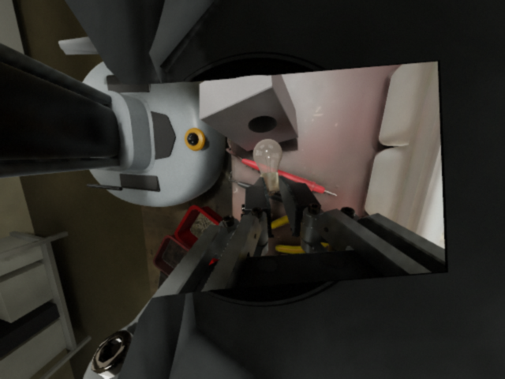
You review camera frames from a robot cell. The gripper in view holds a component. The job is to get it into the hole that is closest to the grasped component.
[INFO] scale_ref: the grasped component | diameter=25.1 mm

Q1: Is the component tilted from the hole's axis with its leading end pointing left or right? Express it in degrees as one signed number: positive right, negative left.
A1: -1
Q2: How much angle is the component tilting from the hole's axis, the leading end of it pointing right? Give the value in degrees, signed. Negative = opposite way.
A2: -1
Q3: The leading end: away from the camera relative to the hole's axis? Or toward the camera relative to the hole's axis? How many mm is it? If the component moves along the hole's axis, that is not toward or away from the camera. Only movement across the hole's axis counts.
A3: toward, 1.1 mm
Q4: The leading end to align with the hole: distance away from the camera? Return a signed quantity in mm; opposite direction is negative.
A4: +1.1
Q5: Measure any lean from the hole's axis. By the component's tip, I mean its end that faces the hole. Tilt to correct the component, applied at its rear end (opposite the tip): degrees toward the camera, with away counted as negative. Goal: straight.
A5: 8°
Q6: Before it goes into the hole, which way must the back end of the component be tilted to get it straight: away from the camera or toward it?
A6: The back end must be tilted 8° toward the camera.
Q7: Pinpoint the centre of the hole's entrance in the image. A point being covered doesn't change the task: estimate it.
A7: x=262, y=125
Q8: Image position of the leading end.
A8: x=266, y=139
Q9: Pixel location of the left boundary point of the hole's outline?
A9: x=248, y=126
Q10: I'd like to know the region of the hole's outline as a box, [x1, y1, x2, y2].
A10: [248, 115, 277, 132]
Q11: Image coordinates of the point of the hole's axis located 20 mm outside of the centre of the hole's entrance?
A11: x=263, y=146
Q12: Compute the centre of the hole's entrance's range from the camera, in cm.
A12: 15.0 cm
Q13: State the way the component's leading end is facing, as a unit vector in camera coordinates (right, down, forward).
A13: [-0.09, -1.00, 0.03]
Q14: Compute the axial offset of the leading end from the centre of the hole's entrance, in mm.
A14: 15.0 mm
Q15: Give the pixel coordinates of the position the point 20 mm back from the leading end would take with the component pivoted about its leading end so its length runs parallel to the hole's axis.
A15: x=267, y=162
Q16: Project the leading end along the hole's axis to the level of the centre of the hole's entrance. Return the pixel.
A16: x=265, y=124
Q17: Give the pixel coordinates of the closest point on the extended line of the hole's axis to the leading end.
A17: x=263, y=140
